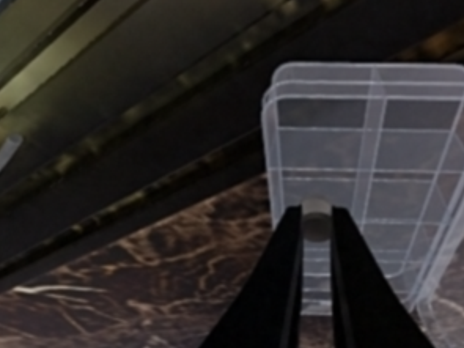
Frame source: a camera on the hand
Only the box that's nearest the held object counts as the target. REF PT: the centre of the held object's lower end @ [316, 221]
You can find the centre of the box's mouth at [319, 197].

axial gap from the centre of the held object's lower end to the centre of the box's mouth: 2.9 mm
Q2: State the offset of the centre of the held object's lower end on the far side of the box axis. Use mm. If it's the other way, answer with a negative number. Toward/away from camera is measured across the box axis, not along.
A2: 8.4
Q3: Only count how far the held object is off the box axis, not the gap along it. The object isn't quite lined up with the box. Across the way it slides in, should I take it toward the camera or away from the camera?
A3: toward
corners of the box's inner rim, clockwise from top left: [269, 169], [370, 171], [362, 221], [274, 219]
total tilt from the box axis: 3.9°
